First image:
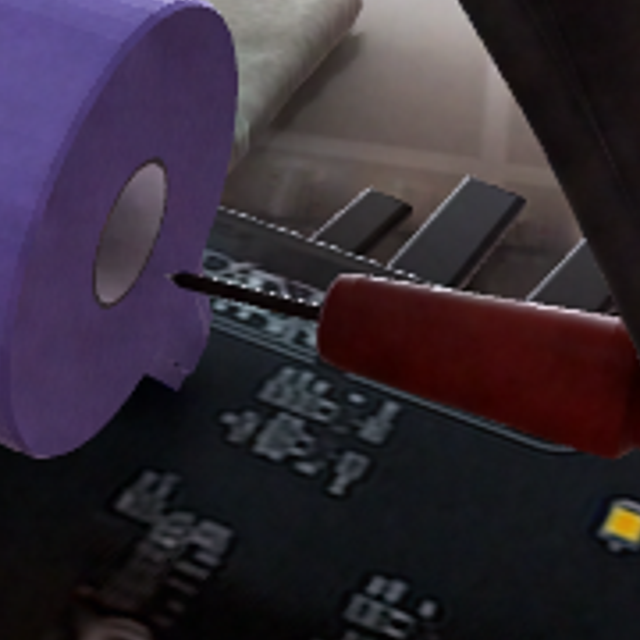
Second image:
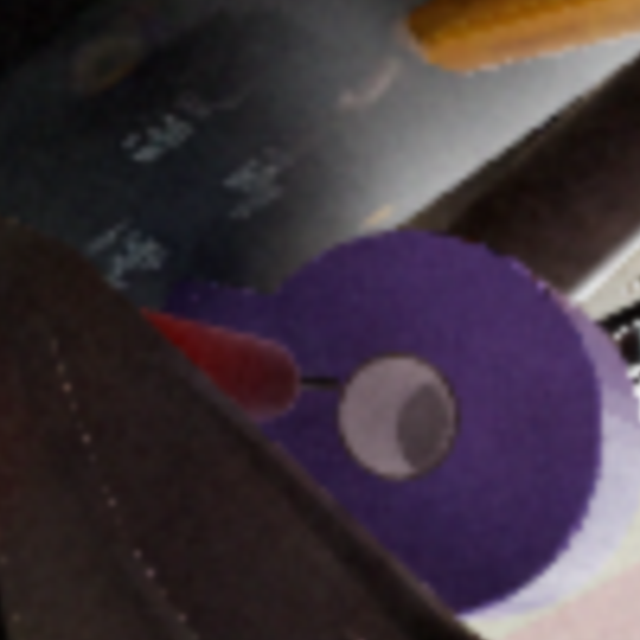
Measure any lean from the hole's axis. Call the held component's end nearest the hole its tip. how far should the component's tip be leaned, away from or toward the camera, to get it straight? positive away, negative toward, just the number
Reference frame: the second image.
+3.1°
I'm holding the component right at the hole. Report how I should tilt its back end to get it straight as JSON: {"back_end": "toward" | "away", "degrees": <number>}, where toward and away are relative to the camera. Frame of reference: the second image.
{"back_end": "toward", "degrees": 3.1}
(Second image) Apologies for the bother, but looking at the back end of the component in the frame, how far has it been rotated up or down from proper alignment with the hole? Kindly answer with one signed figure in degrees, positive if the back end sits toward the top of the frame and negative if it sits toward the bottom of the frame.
-6.9°
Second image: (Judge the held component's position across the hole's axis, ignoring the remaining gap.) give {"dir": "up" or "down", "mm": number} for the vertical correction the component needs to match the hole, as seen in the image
{"dir": "down", "mm": 1.4}
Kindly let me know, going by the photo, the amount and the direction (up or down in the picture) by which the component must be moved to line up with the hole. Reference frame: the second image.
Down, 1.4 mm
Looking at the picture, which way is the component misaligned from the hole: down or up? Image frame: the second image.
Up
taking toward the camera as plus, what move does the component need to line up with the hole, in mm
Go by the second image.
+5.6 mm
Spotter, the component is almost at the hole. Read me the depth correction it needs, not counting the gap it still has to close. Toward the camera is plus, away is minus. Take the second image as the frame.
+5.6 mm
